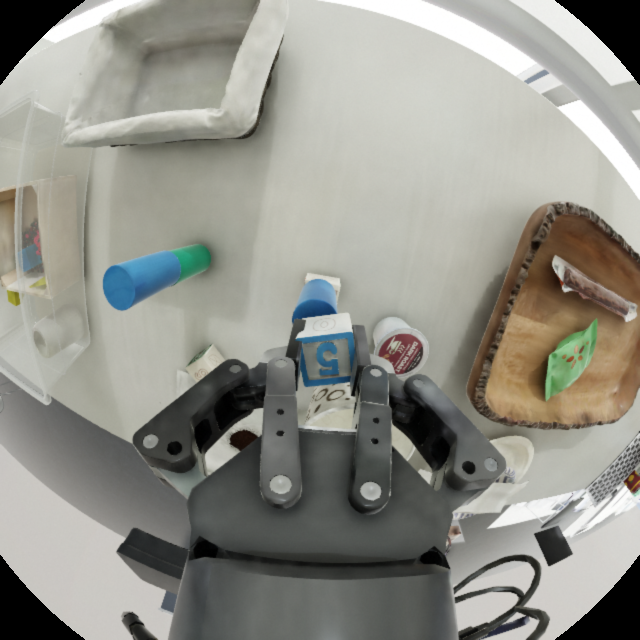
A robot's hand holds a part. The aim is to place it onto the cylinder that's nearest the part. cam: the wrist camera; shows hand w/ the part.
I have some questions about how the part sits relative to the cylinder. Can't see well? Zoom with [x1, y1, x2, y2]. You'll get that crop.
[270, 280, 380, 390]
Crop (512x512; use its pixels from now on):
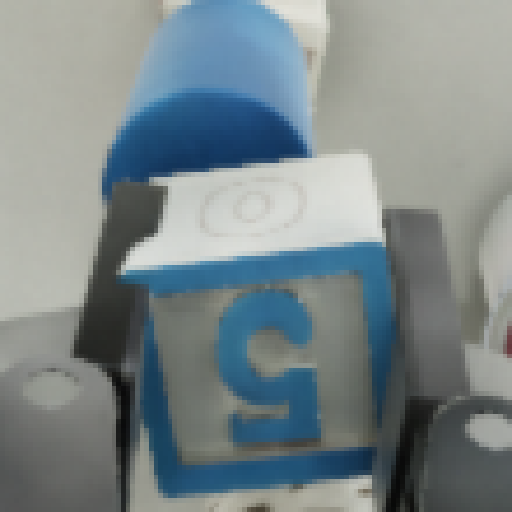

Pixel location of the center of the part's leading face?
x=269, y=269

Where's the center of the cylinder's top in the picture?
x=209, y=192

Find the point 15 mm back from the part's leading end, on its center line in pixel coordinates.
x=269, y=321

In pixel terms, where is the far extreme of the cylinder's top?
x=204, y=290

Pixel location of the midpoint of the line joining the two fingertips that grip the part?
x=269, y=259

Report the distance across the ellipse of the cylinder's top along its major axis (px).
218

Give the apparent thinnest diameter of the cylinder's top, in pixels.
199

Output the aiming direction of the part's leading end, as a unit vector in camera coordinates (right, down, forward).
[0.03, -0.36, 0.93]

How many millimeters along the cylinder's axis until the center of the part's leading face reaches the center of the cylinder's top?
7.1 mm

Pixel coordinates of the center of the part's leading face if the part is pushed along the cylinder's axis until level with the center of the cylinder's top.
x=270, y=248

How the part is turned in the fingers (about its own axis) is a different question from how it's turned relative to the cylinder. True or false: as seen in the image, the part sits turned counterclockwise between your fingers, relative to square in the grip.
True

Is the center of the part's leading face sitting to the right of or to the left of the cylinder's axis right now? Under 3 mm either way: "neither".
right

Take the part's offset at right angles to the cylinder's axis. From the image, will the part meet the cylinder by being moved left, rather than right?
Yes

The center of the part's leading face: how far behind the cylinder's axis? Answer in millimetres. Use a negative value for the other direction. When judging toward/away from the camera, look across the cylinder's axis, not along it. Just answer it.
7.7

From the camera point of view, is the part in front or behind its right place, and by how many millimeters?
Behind, 7.7 mm
